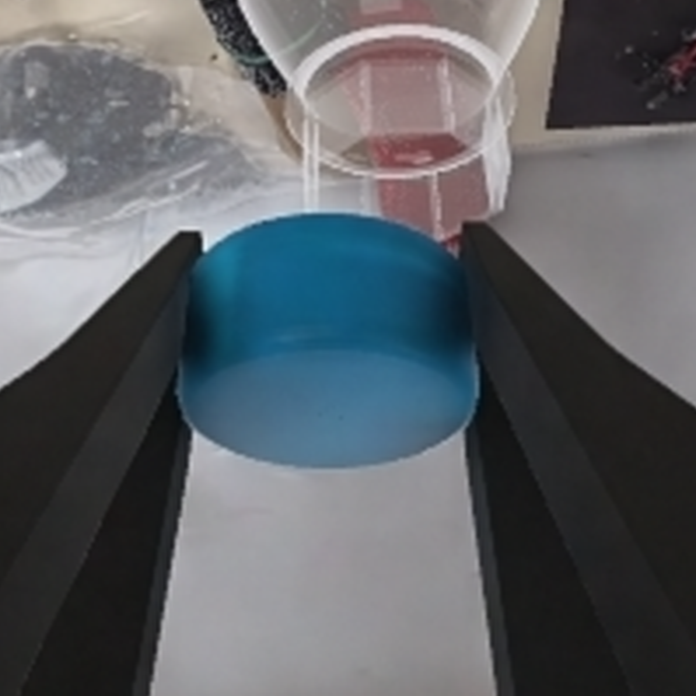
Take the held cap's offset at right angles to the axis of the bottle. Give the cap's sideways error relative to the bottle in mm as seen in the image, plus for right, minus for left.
-9.8 mm

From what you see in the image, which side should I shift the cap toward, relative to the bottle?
The right

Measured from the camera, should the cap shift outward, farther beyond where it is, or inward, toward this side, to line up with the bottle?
Inward

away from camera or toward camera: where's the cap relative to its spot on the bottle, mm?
away from camera, 2.2 mm

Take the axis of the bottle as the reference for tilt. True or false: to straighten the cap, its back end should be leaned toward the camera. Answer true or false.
false

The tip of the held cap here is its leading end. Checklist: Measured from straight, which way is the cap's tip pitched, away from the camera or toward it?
The tip is pitched 2° away from the camera.

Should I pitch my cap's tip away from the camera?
No.
